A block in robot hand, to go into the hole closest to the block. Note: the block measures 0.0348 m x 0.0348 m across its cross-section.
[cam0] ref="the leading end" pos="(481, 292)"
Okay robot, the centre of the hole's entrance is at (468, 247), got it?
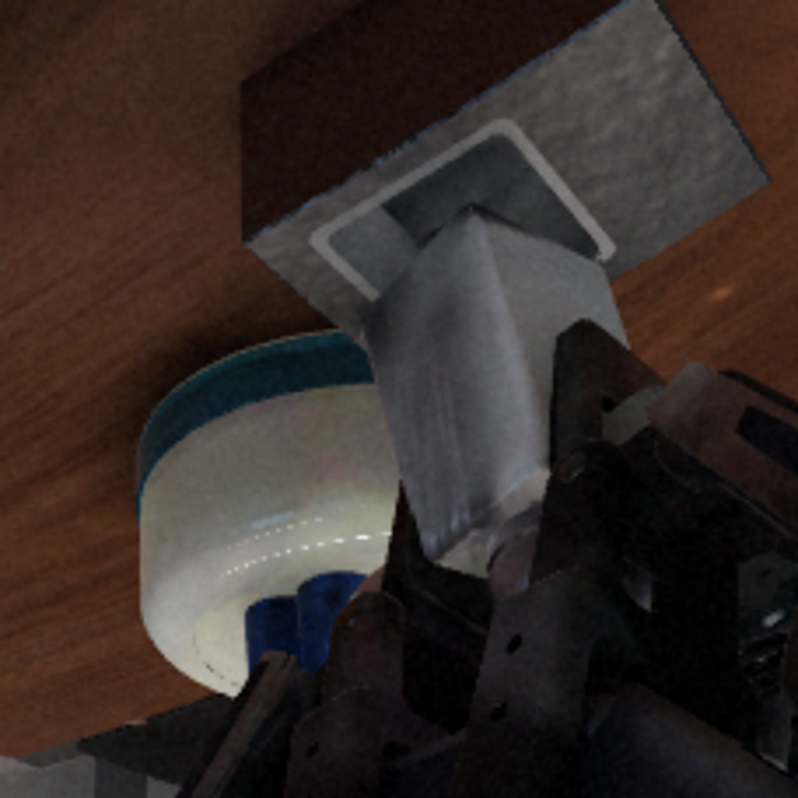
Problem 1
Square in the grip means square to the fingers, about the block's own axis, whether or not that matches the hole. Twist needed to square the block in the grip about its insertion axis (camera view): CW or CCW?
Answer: CW

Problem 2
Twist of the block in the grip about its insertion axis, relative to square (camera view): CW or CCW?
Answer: CCW

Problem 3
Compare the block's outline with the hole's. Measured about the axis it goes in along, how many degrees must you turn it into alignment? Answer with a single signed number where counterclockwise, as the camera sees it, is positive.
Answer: -18.6 degrees

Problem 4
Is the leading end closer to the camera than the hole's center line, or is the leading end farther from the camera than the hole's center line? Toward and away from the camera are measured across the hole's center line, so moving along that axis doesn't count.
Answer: Farther

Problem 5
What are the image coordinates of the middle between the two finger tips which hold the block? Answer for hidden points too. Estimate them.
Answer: (536, 418)

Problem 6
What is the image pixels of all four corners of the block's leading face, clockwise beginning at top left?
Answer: (468, 195), (606, 264), (493, 374), (354, 317)

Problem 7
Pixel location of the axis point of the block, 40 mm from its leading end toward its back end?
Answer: (529, 454)

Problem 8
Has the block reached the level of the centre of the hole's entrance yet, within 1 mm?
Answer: Yes

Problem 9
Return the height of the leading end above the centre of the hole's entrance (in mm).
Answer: 1 mm

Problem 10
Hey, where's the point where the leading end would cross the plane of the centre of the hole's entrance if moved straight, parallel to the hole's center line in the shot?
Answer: (480, 289)

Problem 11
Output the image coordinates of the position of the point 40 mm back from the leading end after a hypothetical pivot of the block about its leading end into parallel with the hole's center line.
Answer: (528, 455)
